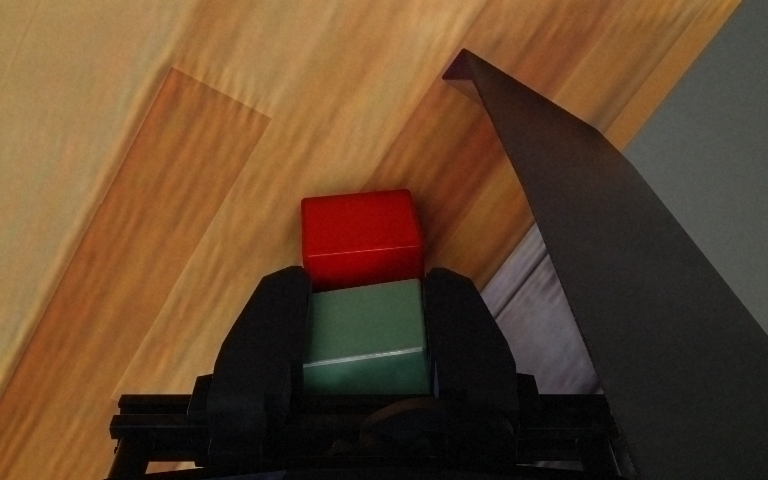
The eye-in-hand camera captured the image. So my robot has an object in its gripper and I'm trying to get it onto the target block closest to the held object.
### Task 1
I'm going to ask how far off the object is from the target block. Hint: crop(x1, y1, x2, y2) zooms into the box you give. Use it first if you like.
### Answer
crop(230, 180, 470, 420)
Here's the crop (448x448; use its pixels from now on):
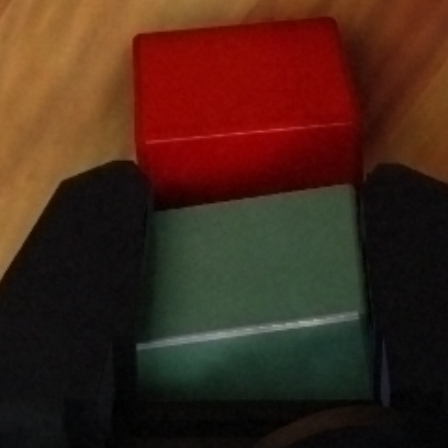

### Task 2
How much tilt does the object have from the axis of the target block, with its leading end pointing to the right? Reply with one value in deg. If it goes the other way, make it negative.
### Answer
4

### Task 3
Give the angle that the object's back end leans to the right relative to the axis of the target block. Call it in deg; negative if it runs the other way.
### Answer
-4

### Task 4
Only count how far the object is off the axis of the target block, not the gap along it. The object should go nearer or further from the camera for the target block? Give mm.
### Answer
Nearer, 4.0 mm.

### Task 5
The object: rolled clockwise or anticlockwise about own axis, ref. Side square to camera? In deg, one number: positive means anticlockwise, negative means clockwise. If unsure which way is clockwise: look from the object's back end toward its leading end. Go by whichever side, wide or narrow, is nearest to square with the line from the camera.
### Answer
10

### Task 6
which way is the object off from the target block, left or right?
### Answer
left

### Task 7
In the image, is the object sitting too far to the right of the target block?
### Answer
No

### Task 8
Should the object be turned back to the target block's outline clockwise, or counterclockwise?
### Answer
clockwise

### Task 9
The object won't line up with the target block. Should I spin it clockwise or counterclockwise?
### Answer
Spin it 6° clockwise.

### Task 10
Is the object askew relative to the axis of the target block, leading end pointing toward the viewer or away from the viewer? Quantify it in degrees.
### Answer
away, 3 deg

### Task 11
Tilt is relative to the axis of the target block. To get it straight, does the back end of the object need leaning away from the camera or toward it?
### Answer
Away from the camera

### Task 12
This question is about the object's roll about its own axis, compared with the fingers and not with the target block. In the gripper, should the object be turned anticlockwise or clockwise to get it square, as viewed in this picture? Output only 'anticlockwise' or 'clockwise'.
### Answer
clockwise

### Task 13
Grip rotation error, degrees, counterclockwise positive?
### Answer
+9°

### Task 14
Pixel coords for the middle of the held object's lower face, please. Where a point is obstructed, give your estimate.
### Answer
[258, 291]

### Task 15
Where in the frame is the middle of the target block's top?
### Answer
[255, 219]

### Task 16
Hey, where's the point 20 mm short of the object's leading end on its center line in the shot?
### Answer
[258, 387]

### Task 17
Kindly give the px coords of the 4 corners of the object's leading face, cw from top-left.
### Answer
[125, 214], [353, 180], [383, 364], [170, 394]

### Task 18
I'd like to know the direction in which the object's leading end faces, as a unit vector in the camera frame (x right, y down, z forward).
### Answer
[-0.02, -0.48, 0.88]

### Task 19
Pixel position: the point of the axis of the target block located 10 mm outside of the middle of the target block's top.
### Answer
[261, 263]

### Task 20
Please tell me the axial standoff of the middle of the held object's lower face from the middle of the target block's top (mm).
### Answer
10.6 mm

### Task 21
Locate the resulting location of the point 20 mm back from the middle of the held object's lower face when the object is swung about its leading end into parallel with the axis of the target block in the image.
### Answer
[271, 392]

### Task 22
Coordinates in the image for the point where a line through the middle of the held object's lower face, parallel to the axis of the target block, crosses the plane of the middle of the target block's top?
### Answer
[252, 244]
